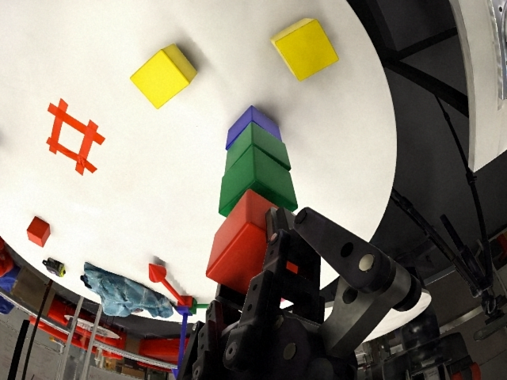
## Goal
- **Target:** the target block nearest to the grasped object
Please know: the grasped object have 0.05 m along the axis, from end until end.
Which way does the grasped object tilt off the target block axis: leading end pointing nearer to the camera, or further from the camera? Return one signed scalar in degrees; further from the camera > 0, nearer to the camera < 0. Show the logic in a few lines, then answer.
If it were straight, the grasped object would be seen about 50° from end-on
It's seen about 31° from end-on
Its tail end leans 50 - 31 = 19° nearer to the camera, so its leading end points further from the camera
=> 19
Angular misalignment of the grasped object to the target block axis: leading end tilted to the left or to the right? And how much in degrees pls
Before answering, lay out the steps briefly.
Leading end at (256,228)
50 mm back along its center line: (258,270)
If it were straight, that would be at (259,286)
The difference has a component of 0.4 px to the left
At about 1.59 px/mm, that's 0.4 / 1.59 = 0.3 mm
Its tail end leans asin(0.3 / 50) = 0° that way
=> 0°
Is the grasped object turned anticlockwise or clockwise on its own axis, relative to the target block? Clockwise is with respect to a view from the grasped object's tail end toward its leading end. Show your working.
Across its leading end, its midline runs from (230,212) to (281,242)
Matched to the target block, that would run from (231,210) to (279,244)
So it's rolled about 6° anticlockwise
=> Anticlockwise
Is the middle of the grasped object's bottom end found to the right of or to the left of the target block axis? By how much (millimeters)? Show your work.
Leading end at (256,228), target block at (258,211)
Gap along the axis ≈ 18.7 mm
Pushed straight on, it lands at (255,211)
Its miss has a component of 2.4 px to the left
Scale that way ≈ 1.19 px/mm
Offset = 2.4 / 1.19 = 2.0 mm
=> Left, 2.0 mm
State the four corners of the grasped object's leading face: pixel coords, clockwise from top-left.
(248,187), (300,220), (263,262), (213,234)
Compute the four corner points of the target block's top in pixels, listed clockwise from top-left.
(217,213), (255,178), (299,208), (260,236)
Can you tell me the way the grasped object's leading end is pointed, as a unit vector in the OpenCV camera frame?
[-0.01, -0.37, 0.93]
